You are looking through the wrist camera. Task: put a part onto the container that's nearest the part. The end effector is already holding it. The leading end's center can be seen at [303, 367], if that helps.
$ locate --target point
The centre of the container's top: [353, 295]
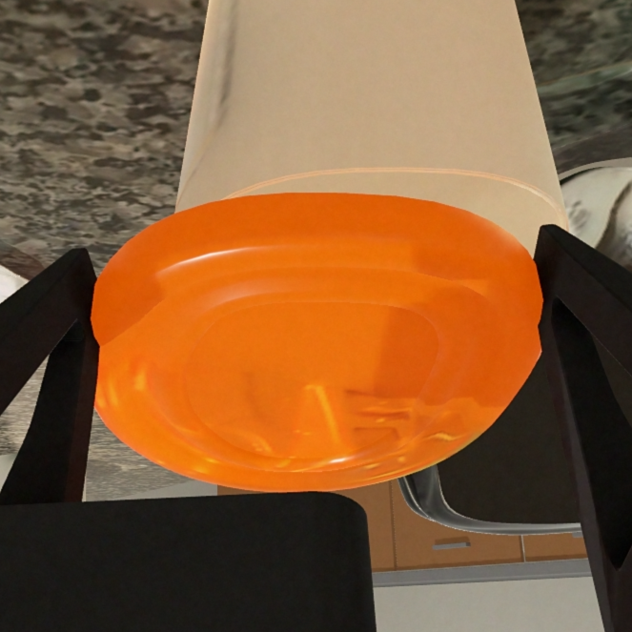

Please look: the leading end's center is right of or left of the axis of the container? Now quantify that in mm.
12.8 mm left

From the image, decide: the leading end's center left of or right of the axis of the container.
left

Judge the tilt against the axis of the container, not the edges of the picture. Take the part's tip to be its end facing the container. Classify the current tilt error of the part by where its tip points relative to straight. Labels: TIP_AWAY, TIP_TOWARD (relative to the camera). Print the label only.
TIP_AWAY
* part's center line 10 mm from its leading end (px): [305, 405]
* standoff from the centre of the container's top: 17.9 mm
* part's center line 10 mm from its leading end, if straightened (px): [305, 408]
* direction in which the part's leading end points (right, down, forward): [-0.03, -0.87, 0.50]
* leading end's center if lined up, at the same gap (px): [356, 364]
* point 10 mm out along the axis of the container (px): [355, 333]
